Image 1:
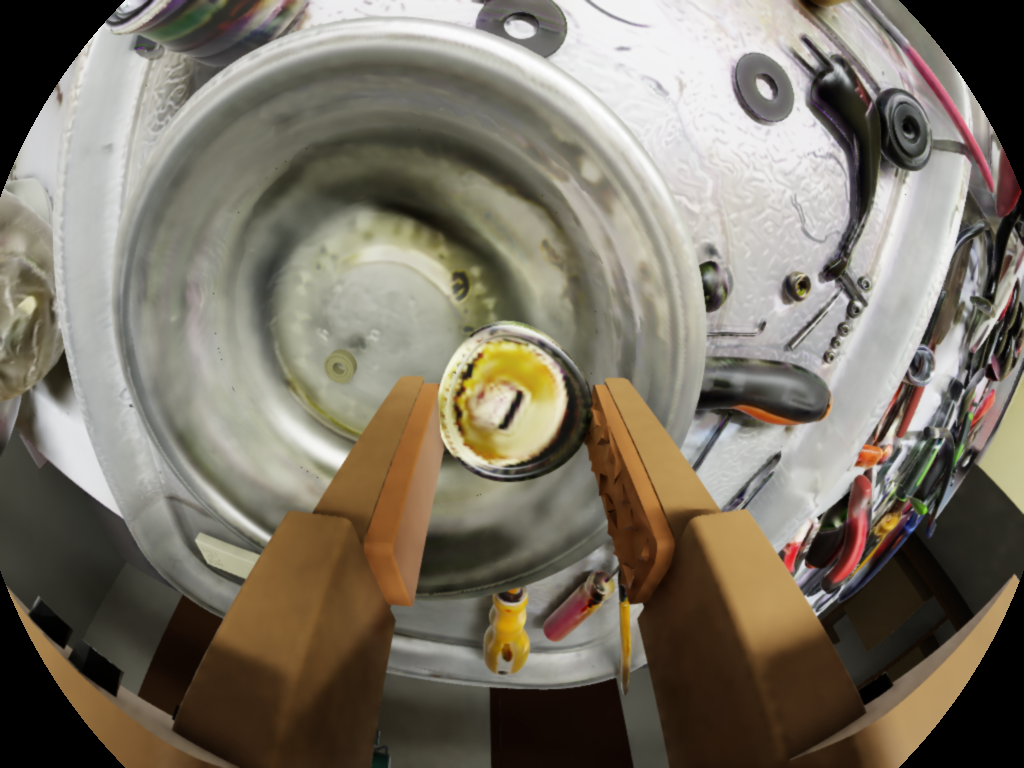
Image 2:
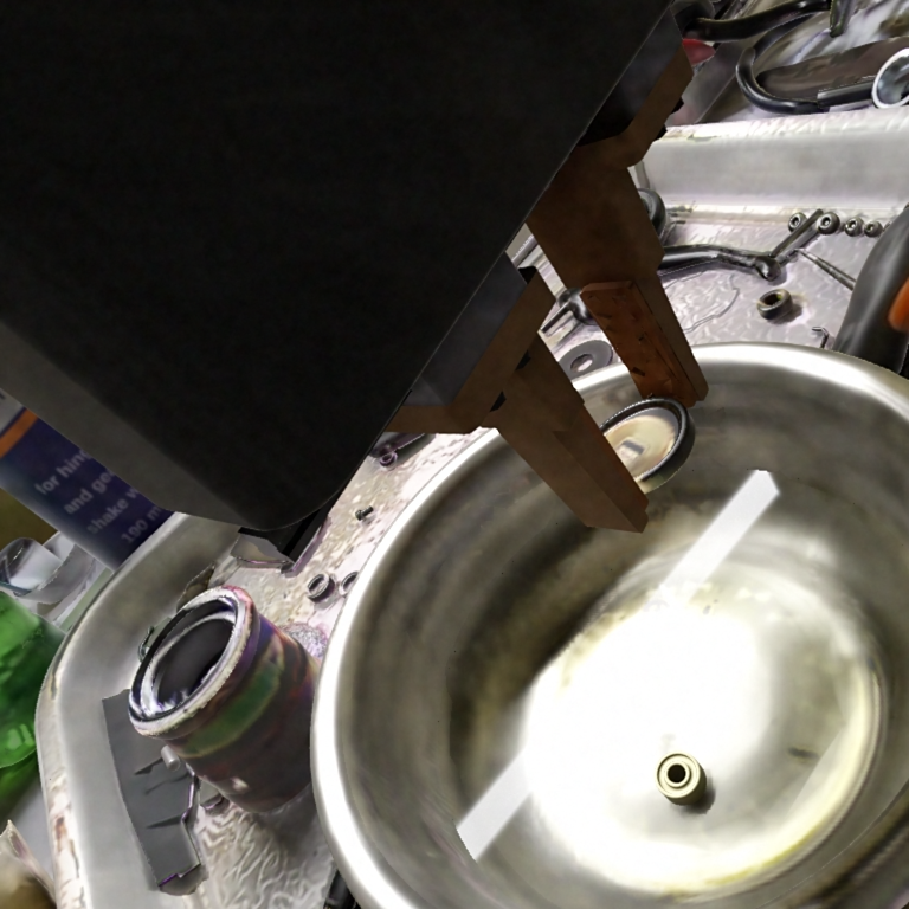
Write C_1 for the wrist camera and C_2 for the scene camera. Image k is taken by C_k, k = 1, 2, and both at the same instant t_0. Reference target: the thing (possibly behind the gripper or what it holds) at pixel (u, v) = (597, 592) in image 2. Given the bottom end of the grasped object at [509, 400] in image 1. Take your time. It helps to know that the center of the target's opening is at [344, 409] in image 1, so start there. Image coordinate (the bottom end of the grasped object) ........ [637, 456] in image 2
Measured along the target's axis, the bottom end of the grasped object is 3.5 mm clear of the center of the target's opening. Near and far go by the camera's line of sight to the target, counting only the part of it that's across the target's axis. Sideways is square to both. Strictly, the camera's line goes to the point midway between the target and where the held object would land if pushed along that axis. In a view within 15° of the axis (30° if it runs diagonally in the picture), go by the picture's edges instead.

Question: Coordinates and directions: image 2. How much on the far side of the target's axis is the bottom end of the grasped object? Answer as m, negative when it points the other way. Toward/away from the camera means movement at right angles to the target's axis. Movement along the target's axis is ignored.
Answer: 0.0233
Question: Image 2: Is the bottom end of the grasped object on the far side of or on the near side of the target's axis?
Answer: far side
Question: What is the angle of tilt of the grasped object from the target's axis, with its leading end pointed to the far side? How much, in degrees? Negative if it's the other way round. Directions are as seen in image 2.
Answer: -5.5
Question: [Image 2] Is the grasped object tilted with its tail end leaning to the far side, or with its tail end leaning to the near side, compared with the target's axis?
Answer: far side
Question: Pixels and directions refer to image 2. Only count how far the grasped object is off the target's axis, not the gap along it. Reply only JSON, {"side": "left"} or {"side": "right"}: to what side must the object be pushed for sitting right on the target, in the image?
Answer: {"side": "left"}
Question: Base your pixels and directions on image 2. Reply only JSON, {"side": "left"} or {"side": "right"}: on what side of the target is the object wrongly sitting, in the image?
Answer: {"side": "right"}
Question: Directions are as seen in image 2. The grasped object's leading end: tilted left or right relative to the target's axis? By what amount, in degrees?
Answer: right, 6.1 degrees
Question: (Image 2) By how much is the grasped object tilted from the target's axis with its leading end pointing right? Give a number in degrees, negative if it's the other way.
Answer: 6.1
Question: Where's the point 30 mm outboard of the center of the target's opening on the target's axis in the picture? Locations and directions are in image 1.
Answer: [279, 524]
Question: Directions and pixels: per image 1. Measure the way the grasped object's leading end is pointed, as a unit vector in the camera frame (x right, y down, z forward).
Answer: [-0.02, -0.34, 0.94]
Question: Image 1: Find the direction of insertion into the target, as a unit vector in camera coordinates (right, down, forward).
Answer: [-0.04, -0.47, 0.88]
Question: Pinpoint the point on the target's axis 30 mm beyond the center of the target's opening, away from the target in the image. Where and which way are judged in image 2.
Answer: [524, 498]
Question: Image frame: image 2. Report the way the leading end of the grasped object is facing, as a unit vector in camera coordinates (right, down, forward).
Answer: [0.63, 0.63, 0.45]
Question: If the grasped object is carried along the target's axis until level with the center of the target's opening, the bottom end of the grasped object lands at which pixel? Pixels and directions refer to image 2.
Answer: [643, 466]
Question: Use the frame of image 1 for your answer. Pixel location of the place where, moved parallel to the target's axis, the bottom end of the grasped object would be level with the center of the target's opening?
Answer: [509, 390]
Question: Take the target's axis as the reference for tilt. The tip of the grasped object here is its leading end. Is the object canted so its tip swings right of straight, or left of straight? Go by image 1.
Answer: Right
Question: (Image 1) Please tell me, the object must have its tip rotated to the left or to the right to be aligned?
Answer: To the left.
